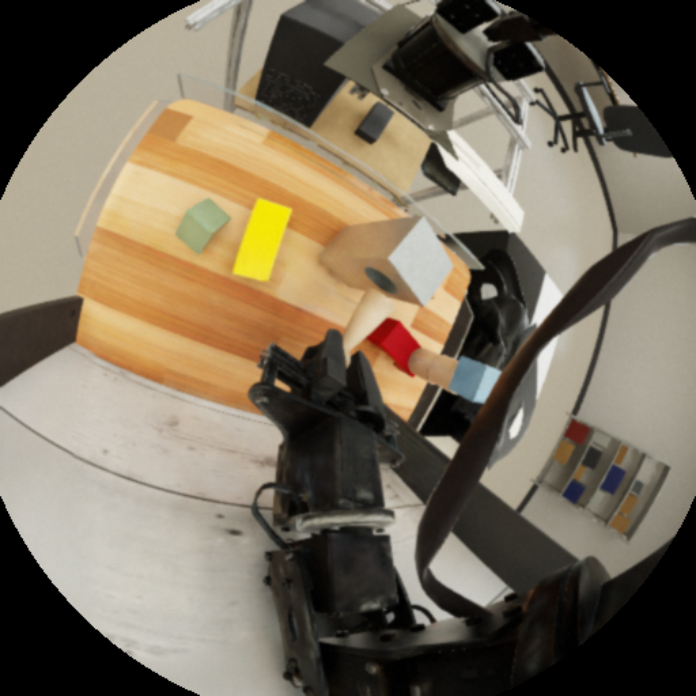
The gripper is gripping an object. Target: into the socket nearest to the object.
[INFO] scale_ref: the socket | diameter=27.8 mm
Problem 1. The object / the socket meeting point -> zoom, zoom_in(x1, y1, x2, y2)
zoom_in(310, 220, 450, 360)
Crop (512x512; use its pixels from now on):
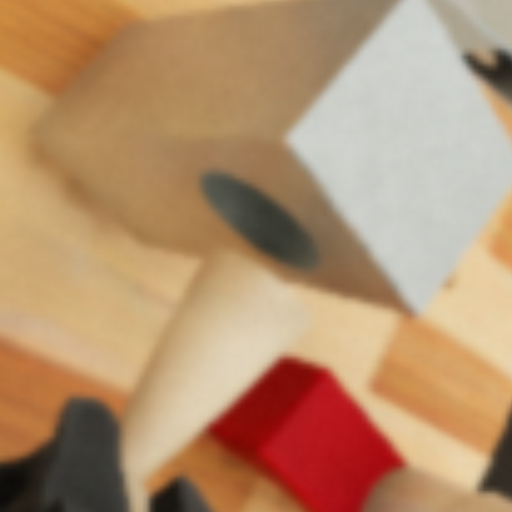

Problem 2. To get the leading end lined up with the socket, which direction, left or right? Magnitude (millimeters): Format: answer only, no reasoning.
8 mm left

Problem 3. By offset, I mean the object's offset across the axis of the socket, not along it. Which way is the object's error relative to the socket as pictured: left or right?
Right

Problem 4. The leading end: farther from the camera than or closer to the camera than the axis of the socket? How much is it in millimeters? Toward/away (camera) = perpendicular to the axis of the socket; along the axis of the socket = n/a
Can't tell exactly from this view: somewhere between 1 mm closer and 11 mm farther. A closer look or another angle would help.

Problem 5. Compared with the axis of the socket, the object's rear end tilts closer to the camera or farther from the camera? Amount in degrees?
1° farther

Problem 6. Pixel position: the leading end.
(260, 287)

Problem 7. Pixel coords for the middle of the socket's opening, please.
(259, 222)

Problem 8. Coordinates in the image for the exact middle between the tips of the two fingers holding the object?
(103, 479)

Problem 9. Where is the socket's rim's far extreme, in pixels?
(246, 241)

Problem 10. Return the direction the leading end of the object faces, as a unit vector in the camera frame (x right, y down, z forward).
[0.61, -0.79, 0.05]

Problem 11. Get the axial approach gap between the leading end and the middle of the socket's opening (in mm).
10

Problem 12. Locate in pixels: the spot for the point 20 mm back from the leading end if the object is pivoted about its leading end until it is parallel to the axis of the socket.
(194, 370)

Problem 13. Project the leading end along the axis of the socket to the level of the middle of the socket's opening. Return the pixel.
(290, 249)
